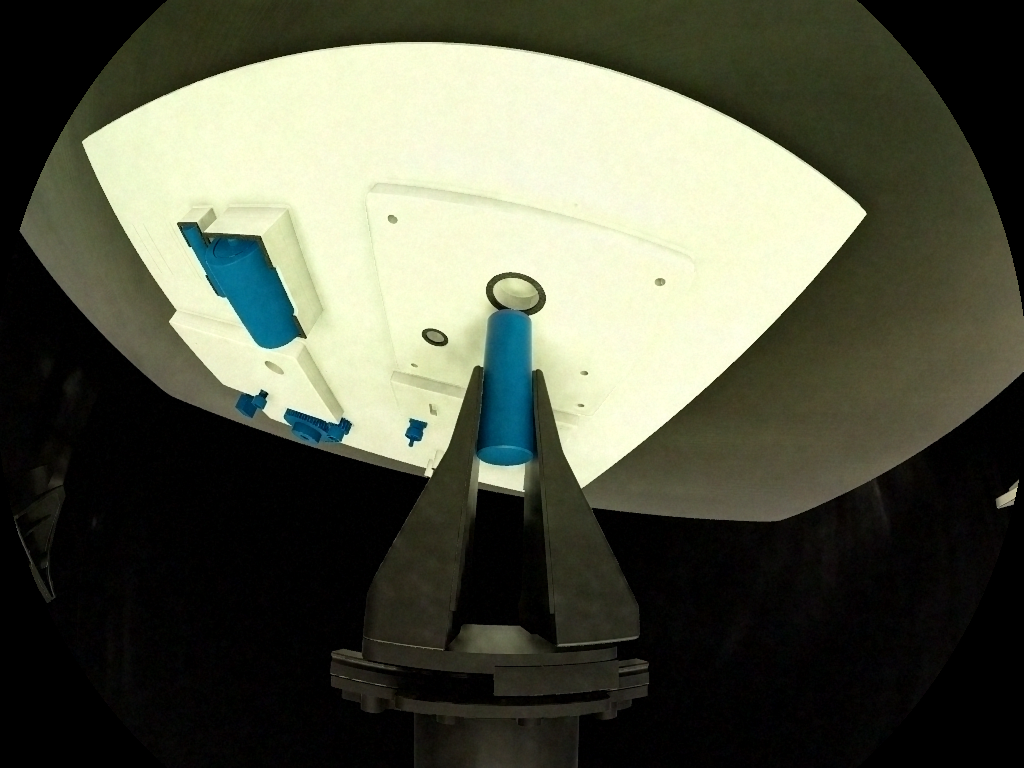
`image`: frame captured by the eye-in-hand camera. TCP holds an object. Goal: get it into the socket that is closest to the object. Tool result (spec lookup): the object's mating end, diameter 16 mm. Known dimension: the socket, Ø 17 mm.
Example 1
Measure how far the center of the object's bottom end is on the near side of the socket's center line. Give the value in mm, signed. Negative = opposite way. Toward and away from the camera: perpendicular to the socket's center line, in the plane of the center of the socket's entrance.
-3.5
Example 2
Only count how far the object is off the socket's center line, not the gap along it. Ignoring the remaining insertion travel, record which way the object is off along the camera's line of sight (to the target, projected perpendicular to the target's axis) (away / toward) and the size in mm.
Away, 3.5 mm
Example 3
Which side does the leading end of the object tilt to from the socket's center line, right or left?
left
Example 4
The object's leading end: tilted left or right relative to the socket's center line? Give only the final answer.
left
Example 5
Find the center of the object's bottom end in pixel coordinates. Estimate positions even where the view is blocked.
[509, 323]
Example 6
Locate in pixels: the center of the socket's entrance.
[515, 295]
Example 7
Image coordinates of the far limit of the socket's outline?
[511, 310]
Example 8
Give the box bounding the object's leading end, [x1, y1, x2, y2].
[486, 307, 532, 337]
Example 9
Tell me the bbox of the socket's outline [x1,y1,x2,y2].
[493, 277, 539, 311]
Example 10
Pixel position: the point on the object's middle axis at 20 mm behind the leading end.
[507, 370]
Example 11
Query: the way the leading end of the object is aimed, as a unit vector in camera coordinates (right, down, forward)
[0.02, -0.85, 0.52]
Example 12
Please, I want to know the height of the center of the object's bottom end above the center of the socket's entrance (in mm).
10.7
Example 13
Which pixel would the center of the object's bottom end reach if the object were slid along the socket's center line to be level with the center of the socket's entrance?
[515, 302]
